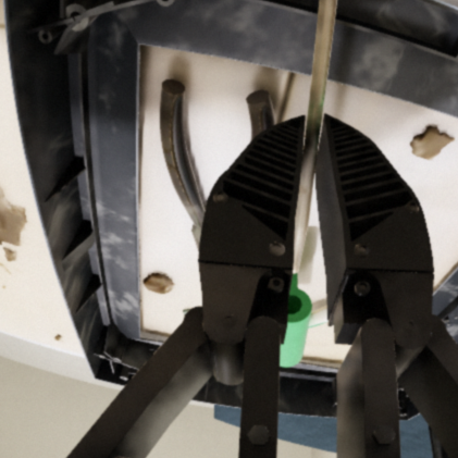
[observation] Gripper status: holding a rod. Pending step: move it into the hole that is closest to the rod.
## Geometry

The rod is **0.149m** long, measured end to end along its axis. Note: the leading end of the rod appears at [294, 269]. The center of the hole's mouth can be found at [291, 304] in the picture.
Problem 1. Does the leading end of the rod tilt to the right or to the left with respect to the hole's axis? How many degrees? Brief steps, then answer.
Leading end at [294, 269]
50 mm back along its center line: [304, 198]
If it were straight, that would be at [301, 195]
The difference has a component of 3.1 px to the right
At about 2.58 px/mm, that's 3.1 / 2.58 = 1.2 mm
Its rear end leans asin(1.2 / 50) = 1° that way, so its leading end points to the left
Final answer: 1 degree left

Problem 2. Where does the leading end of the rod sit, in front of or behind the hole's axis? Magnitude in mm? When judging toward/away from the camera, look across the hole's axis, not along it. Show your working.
Leading end at [294, 269], hole at [291, 304]
Gap along the axis ≈ 25.7 mm
Pushed straight in, it lands at [291, 297]
Its miss has a component of 6.9 px away from the viewer
Scale that way ≈ 1.63 px/mm
Offset = 6.9 / 1.63 = 4.2 mm
Final answer: 4.2 mm behind

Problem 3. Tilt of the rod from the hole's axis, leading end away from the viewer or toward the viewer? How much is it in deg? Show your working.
Leading end at [294, 269]
50 mm back along its center line: [304, 198]
If it were straight, that would be at [301, 195]
The difference has a component of 2.3 px toward the viewer
At about 1.82 px/mm, that's 2.3 / 1.82 = 1.3 mm
Its rear end leans asin(1.3 / 50) = 1° that way, so its leading end points away from the viewer
Final answer: 1 degree away

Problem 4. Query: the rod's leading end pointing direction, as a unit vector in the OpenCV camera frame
[-0.04, 0.71, 0.70]

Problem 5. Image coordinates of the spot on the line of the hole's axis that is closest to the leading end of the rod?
[293, 277]
